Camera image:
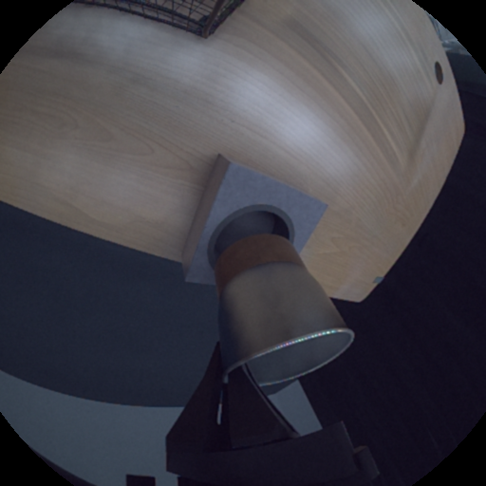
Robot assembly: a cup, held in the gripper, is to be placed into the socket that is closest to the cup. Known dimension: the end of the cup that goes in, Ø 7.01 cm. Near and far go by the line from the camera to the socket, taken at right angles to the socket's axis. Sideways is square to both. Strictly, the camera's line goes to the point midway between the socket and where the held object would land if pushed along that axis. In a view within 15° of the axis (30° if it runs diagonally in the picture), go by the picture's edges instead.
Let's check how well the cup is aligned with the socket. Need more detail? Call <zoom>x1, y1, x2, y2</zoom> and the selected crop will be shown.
<zoom>90, 120, 360, 390</zoom>
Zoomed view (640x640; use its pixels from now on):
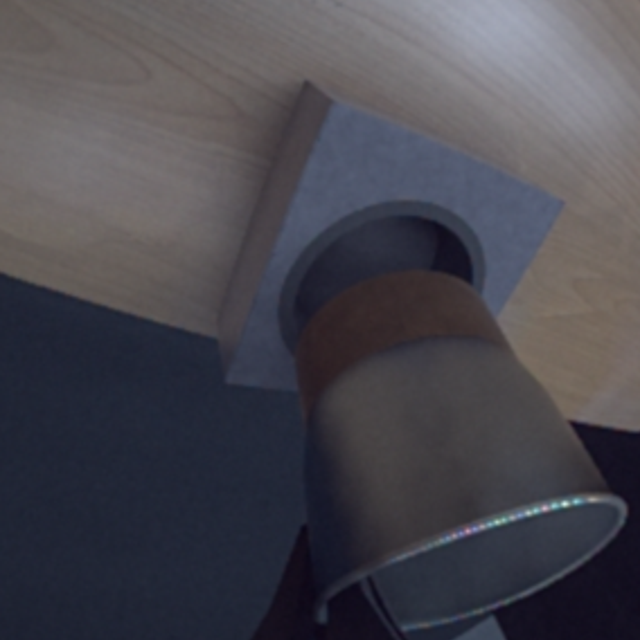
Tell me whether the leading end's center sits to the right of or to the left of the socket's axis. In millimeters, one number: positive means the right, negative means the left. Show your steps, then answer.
Leading end at (396, 353), socket at (388, 302)
Gap along the axis ≈ 24.6 mm
Pushed straight in, it lands at (373, 311)
Its miss has a component of 17.4 px to the left
Scale that way ≈ 2.66 px/mm
Offset = 17.4 / 2.66 = 6.5 mm
Answer: -6.5
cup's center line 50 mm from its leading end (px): (440, 477)
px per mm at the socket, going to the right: 2.7
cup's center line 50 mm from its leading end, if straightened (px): (461, 468)
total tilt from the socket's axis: 7°
